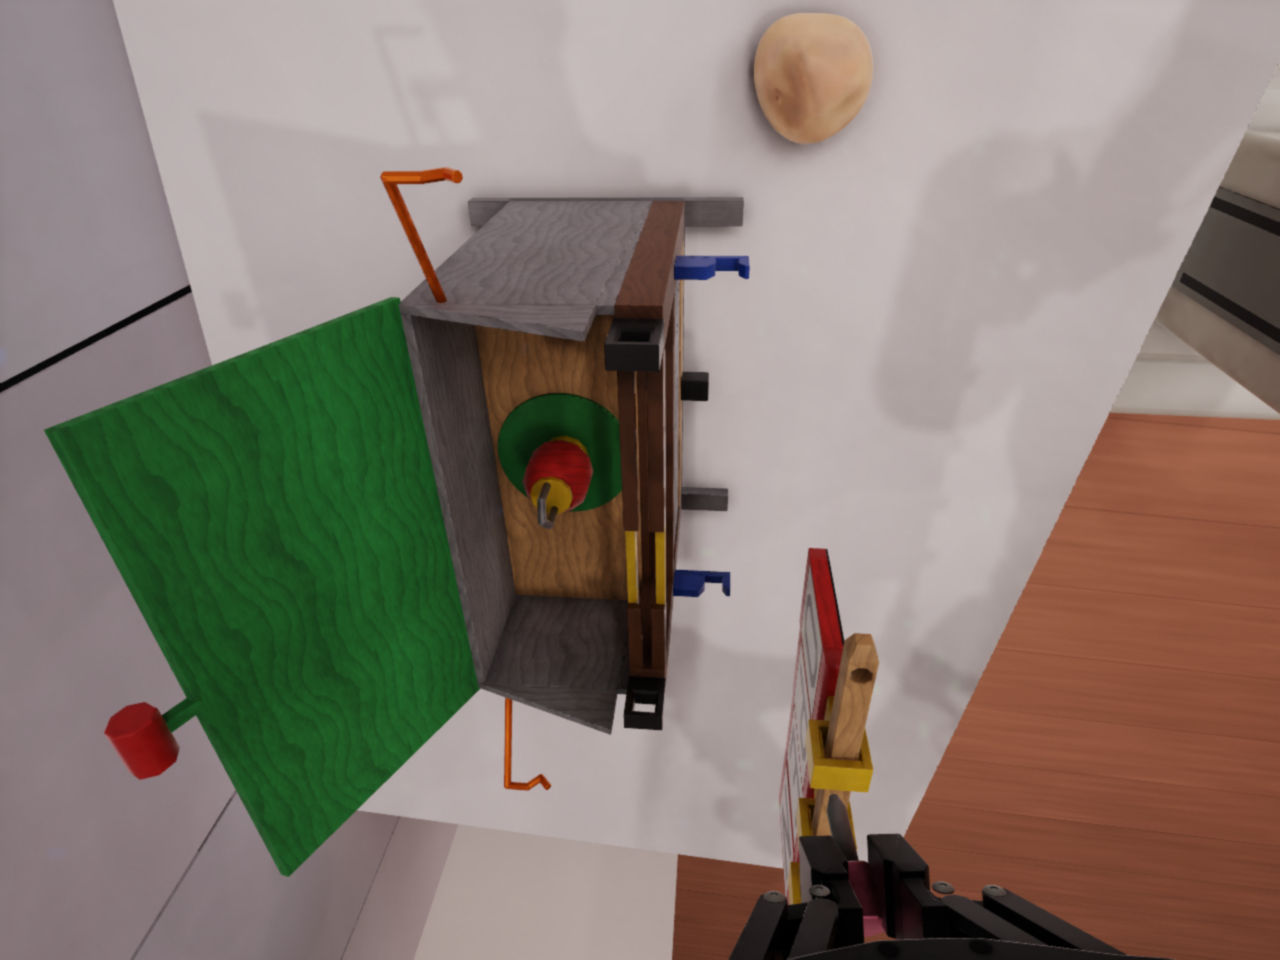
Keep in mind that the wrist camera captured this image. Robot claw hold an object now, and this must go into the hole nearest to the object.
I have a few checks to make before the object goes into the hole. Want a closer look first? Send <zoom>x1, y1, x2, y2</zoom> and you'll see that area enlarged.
<zoom>680, 610, 980, 910</zoom>
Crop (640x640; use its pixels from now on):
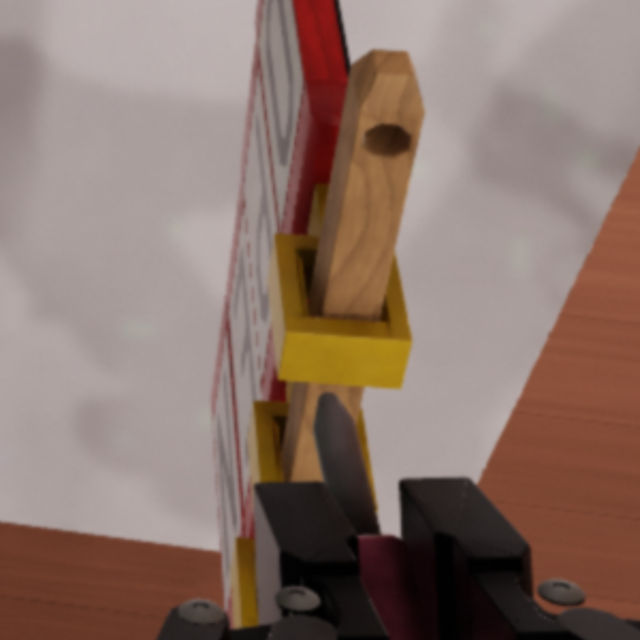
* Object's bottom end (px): (326, 394)
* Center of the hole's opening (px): (386, 141)
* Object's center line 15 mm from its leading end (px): (354, 519)
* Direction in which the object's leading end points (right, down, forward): [-0.02, -0.66, 0.75]
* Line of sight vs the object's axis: 65°
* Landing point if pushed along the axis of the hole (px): (296, 173)
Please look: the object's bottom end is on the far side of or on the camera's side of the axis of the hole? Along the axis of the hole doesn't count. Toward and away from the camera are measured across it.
Far side
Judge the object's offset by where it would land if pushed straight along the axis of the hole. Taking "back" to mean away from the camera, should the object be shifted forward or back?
forward
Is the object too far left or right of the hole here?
left
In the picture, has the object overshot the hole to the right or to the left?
It has overshot to the left.
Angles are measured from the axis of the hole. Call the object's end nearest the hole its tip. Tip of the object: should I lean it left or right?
Right.
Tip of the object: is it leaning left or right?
Left.
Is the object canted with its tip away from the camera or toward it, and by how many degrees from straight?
Tip toward the camera, 9°
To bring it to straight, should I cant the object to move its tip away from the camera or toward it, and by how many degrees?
Tip away from the camera, 9°
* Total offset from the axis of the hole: 14.0 mm
